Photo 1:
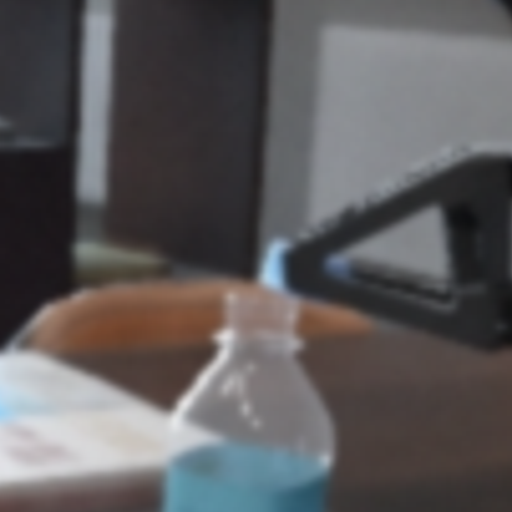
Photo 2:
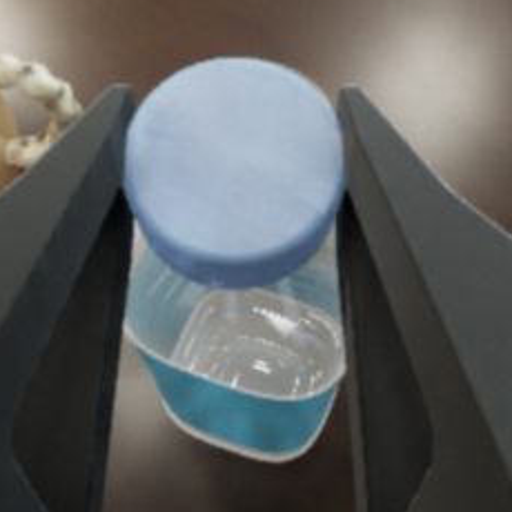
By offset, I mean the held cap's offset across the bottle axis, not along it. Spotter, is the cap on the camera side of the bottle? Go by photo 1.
Yes
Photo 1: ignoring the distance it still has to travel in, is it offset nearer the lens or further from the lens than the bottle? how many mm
nearer the lens, 3.5 mm
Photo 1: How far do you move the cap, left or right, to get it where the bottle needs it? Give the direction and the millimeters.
14.2 mm left
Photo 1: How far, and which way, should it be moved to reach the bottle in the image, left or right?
14.2 mm left
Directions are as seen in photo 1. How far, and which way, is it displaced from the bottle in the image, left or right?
14.2 mm right
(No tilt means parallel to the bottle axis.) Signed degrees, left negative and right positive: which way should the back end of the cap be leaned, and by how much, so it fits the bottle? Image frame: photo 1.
-11°
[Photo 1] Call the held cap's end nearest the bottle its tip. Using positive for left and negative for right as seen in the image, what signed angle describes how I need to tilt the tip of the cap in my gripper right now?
-11°
